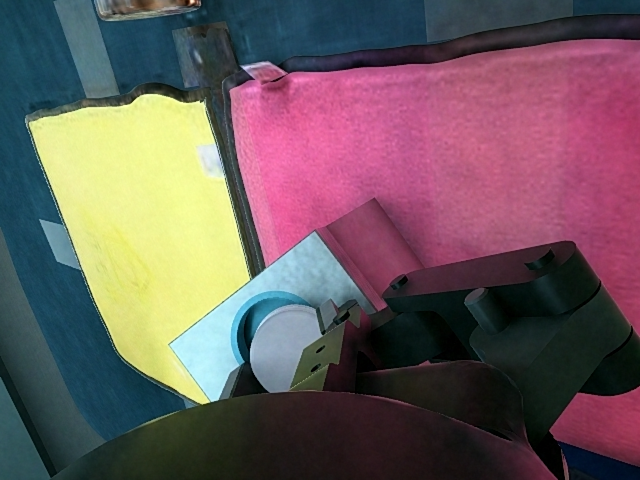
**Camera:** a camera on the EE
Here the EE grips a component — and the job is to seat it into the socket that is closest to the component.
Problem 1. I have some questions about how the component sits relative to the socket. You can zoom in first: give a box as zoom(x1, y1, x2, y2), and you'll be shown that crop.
zoom(190, 260, 380, 450)
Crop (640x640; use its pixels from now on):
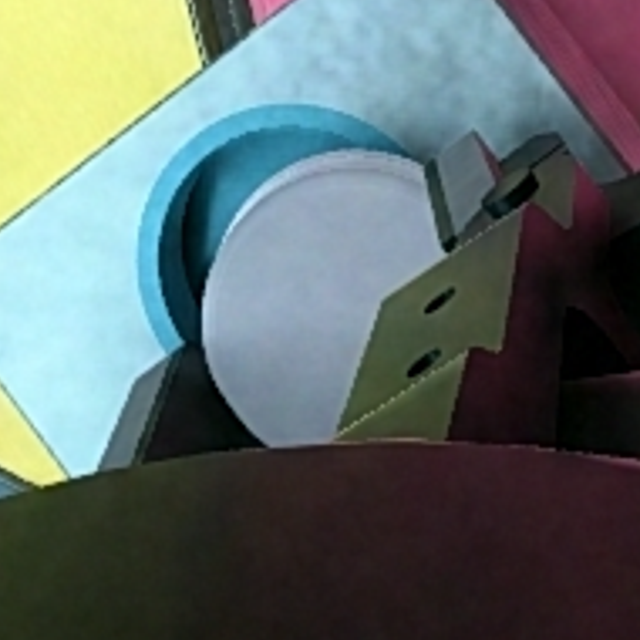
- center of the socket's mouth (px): [295, 267]
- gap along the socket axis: 5.8 mm
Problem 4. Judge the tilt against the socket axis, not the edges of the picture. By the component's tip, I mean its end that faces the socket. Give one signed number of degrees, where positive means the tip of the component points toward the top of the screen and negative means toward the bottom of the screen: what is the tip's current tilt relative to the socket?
-4
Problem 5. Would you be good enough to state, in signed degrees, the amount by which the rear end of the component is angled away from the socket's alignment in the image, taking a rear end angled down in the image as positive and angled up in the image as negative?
-4°
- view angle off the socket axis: 21 degrees
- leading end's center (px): [356, 291]
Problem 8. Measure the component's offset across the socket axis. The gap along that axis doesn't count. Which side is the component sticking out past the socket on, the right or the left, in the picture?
right
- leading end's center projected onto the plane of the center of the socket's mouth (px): [366, 277]
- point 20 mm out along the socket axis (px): [249, 318]
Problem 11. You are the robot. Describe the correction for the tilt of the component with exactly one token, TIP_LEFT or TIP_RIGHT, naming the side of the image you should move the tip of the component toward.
TIP_RIGHT
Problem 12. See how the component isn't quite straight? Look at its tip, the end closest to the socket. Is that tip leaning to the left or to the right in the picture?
Left
